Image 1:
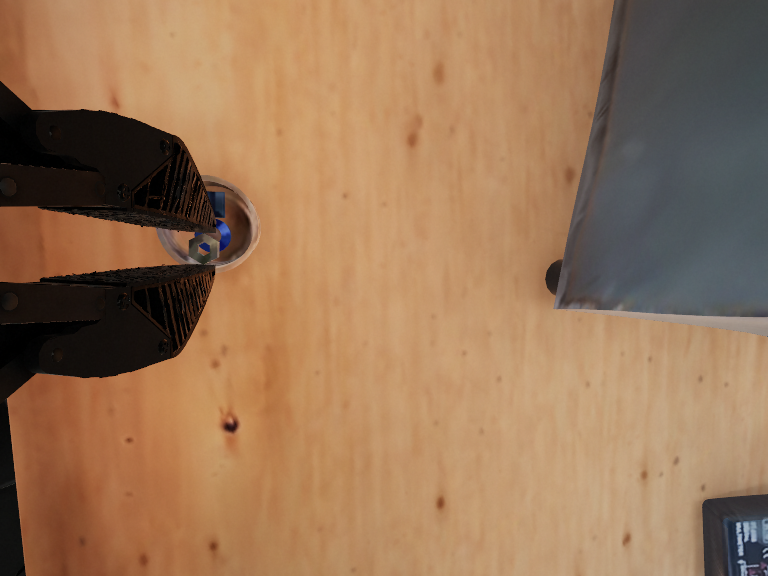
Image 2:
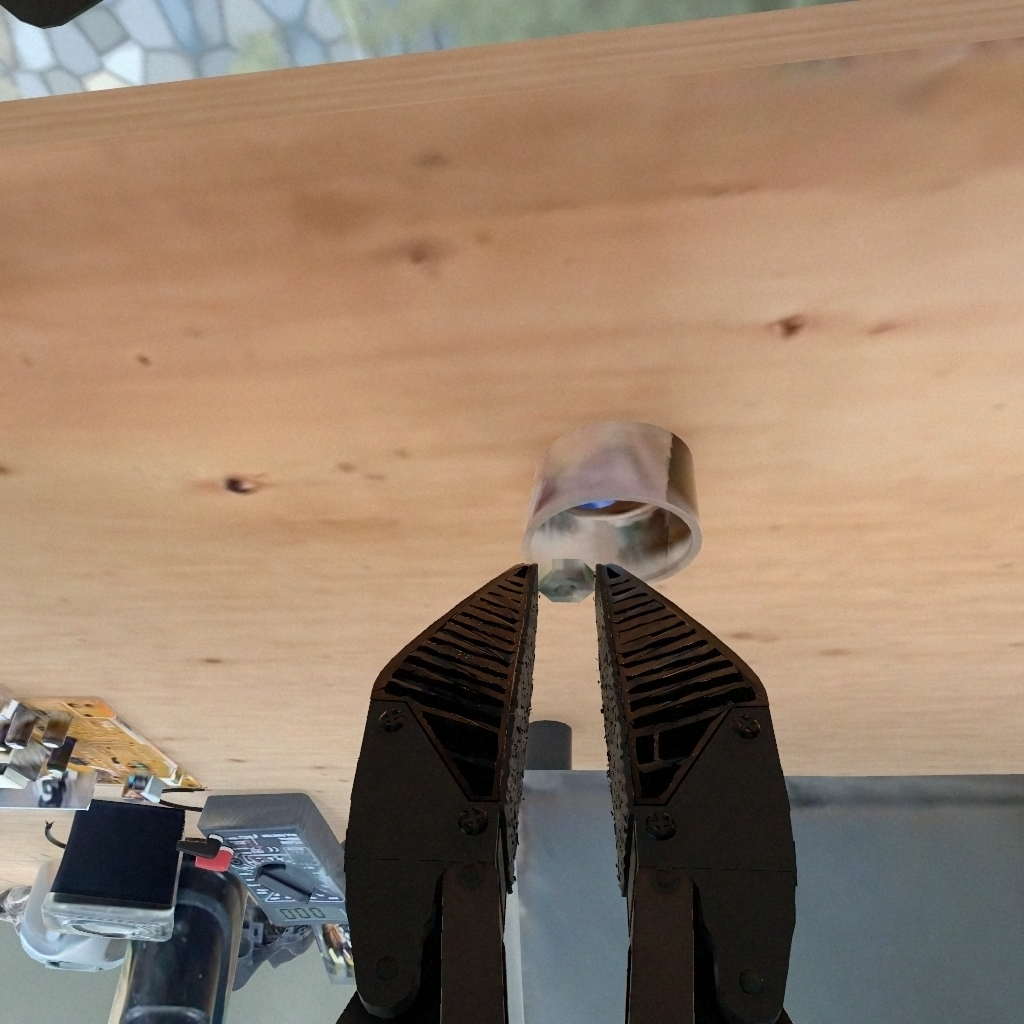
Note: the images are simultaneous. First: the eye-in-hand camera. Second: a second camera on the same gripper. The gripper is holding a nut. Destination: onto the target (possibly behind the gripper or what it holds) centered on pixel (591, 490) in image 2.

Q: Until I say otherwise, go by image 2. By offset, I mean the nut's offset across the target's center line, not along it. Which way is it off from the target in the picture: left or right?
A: Left
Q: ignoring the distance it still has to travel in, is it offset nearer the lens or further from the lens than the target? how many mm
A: further from the lens, 0.7 mm
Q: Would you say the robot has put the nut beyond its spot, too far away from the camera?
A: Yes
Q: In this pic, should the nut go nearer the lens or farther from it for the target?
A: Nearer
